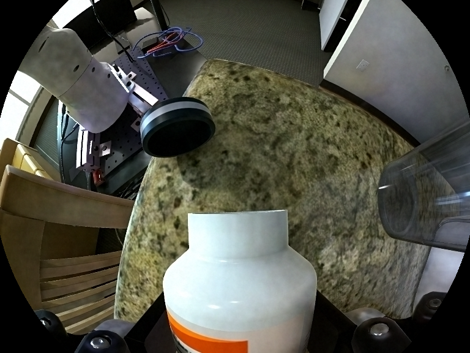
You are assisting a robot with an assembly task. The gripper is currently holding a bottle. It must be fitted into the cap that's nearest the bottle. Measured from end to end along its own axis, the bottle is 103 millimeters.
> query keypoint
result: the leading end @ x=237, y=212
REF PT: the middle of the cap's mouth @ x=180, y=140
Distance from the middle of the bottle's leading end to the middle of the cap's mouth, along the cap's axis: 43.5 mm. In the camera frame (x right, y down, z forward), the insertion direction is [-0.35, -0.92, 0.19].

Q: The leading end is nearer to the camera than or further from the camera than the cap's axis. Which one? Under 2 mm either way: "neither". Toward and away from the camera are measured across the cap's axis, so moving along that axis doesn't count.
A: nearer
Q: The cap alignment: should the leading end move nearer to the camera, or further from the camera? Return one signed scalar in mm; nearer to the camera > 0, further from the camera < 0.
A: -24
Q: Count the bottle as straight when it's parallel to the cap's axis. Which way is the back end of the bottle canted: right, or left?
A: It's canted left.
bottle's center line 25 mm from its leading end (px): x=240, y=284
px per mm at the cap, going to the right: 1.9
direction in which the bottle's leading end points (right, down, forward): [-0.03, -0.98, 0.20]
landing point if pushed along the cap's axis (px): x=198, y=104
